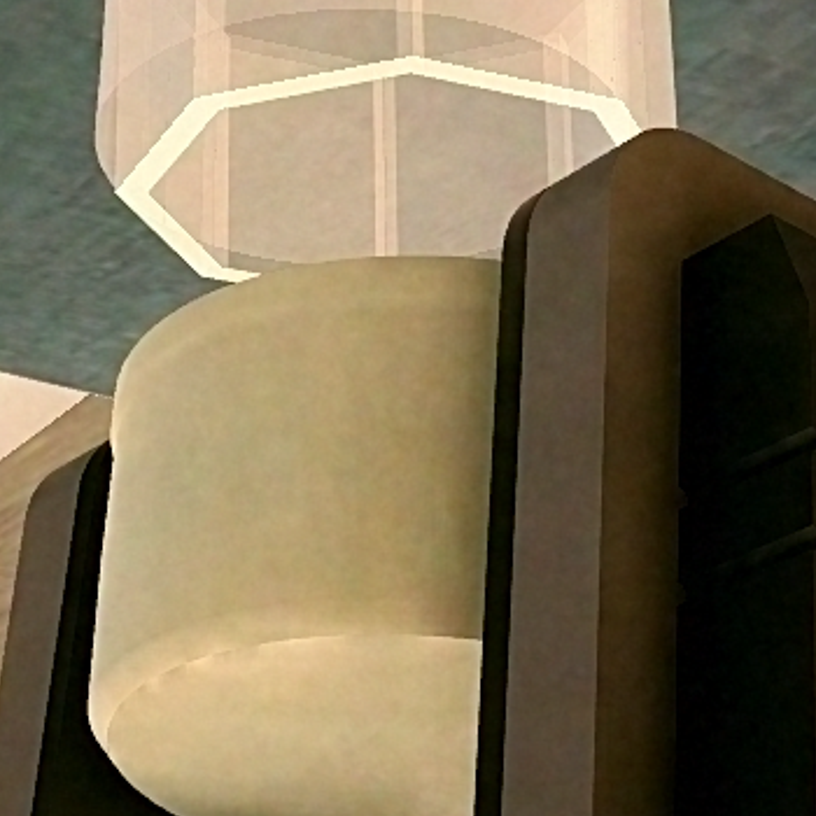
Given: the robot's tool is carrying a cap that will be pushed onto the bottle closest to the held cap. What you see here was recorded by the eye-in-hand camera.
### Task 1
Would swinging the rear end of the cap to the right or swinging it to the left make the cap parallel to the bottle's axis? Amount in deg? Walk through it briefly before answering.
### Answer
Leading end at [446, 430]
10 mm back along its center line: [435, 623]
If it were straight, that would be at [451, 632]
The difference has a component of 15.8 px to the left
At about 21.84 px/mm, that's 15.8 / 21.84 = 0.7 mm
Its rear end leans asin(0.7 / 10) = 4° that way, so its leading end points to the right
Answer: 4° right

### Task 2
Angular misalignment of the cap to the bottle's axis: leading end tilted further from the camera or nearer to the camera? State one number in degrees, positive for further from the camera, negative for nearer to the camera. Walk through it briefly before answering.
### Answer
Leading end at [446, 430]
10 mm back along its center line: [435, 623]
If it were straight, that would be at [451, 632]
The difference has a component of 7.6 px nearer to the camera
At about 6.65 px/mm, that's 7.6 / 6.65 = 1.1 mm
Its rear end leans asin(1.1 / 10) = 6° that way, so its leading end points further from the camera
Answer: 6

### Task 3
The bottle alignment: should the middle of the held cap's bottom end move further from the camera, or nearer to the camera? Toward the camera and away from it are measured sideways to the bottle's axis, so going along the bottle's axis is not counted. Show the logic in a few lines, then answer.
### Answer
Leading end at [446, 430], bottle at [398, 194]
Gap along the axis ≈ 9.2 mm
Pushed straight on, it lands at [442, 255]
Its miss has a component of 61.8 px further from the camera
Scale that way ≈ 9.08 px/mm
Offset = 61.8 / 9.08 = 6.8 mm
Answer: Nearer
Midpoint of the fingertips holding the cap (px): [463, 494]
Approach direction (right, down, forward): [0.00, -0.91, 0.41]
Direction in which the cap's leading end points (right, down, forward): [0.08, -0.86, 0.50]
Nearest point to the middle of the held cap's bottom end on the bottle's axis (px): [401, 375]
